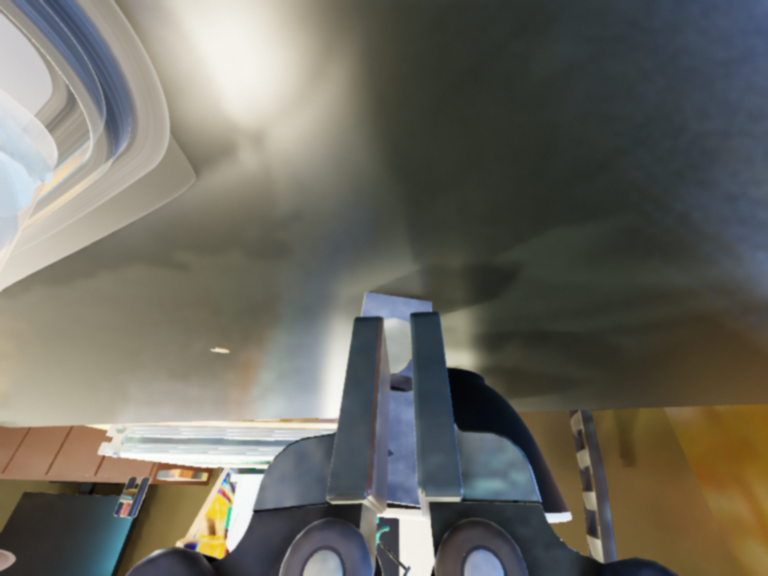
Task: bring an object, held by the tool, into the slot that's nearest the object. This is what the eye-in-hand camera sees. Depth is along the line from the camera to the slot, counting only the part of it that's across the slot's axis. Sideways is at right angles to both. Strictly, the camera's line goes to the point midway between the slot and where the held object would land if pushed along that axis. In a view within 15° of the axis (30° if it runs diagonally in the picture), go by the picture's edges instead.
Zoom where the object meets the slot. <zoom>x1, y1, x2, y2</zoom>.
<zoom>330, 280, 450, 400</zoom>
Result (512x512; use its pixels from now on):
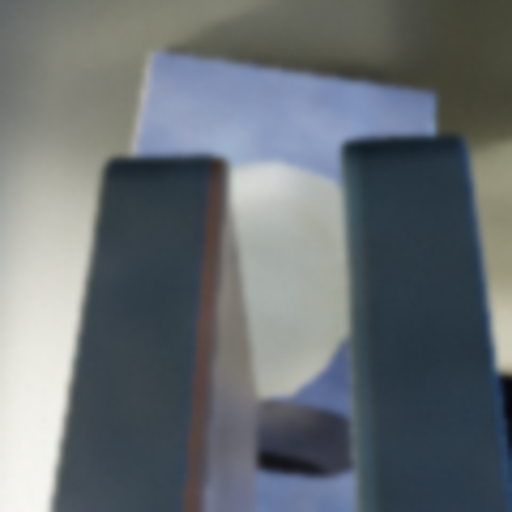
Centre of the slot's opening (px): (264, 434)
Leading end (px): (254, 395)
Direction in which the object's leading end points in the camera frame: [-0.04, 0.78, 0.62]
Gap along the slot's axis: 7.7 mm
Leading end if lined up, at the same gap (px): (278, 399)
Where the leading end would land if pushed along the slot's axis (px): (242, 430)

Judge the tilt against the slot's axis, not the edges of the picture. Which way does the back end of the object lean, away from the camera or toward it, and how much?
Away from the camera, 16 degrees.

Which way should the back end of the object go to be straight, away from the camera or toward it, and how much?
Toward the camera, 16 degrees.

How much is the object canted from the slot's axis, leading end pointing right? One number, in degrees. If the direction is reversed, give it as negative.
9

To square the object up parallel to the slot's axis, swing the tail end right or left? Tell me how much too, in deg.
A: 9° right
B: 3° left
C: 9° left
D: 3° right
A
